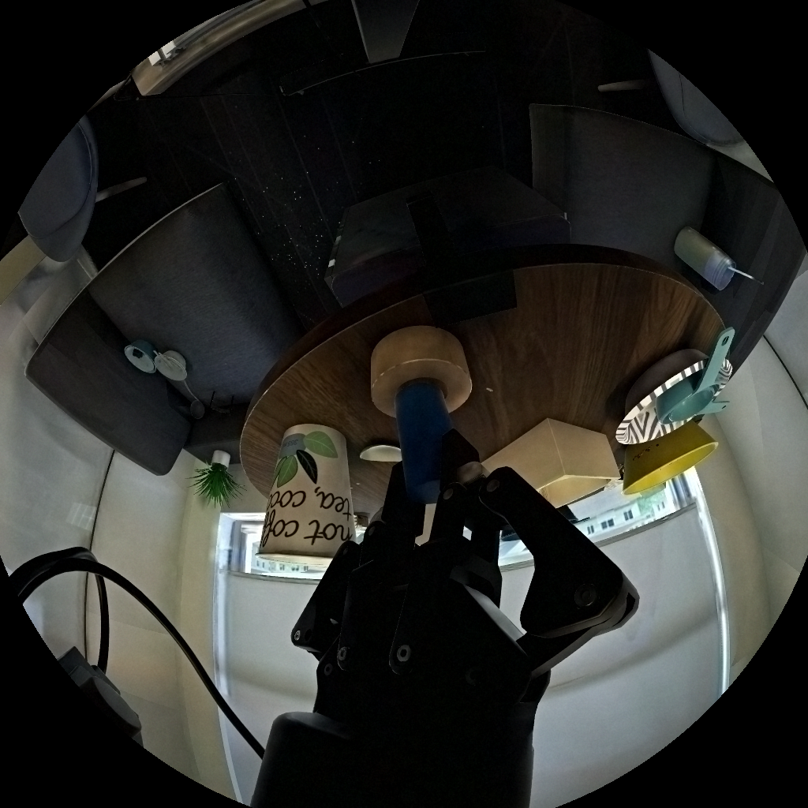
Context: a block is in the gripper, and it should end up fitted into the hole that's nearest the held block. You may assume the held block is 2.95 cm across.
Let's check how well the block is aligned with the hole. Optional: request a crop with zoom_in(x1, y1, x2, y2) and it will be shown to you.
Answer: zoom_in(350, 330, 530, 510)
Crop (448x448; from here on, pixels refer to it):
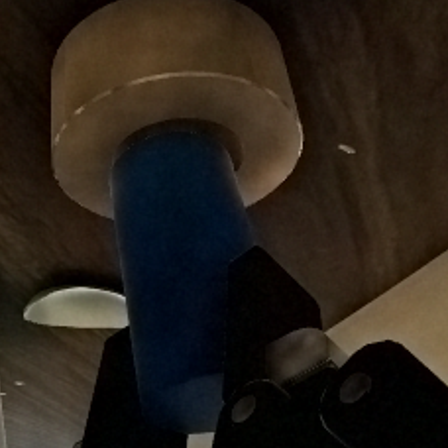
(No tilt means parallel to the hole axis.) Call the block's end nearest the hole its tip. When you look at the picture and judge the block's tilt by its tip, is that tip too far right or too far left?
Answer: The tip is too far left.
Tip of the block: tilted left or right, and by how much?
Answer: Left by 4.1°
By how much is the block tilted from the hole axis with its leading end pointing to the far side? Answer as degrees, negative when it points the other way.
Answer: 5.9
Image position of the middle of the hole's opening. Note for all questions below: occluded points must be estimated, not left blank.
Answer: [178, 160]
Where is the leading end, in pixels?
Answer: [170, 174]
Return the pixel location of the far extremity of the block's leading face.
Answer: [175, 212]
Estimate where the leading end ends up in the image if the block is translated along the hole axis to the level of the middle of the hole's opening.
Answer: [169, 161]
